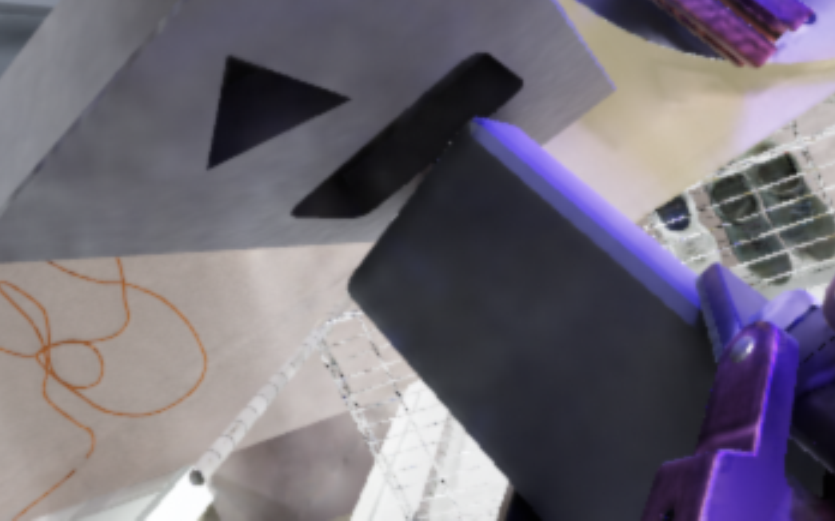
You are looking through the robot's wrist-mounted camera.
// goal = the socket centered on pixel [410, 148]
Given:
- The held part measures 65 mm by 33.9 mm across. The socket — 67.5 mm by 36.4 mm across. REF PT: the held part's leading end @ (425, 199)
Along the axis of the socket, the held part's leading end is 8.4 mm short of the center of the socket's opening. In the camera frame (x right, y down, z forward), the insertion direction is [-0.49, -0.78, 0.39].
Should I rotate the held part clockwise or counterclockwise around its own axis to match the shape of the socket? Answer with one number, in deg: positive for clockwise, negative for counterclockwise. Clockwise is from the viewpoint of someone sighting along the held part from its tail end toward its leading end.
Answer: 3
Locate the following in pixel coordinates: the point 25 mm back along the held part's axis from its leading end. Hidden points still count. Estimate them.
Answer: (486, 258)
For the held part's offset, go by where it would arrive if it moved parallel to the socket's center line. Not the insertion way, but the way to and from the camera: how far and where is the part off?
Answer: 19 mm too far from the camera
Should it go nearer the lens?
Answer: Yes
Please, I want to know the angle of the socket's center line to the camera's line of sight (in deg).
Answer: 67
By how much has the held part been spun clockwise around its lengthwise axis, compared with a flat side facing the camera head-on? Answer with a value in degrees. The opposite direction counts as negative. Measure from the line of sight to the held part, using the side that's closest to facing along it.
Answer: -21
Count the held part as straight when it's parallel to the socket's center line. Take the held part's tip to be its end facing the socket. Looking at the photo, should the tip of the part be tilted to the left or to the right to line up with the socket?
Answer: To the right.
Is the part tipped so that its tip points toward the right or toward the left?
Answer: Its tip points toward the left.
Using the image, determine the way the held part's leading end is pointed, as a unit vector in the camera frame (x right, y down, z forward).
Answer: [-0.69, -0.62, 0.37]
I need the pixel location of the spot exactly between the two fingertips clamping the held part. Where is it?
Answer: (645, 384)
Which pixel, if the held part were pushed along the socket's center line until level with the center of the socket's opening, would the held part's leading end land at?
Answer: (412, 176)
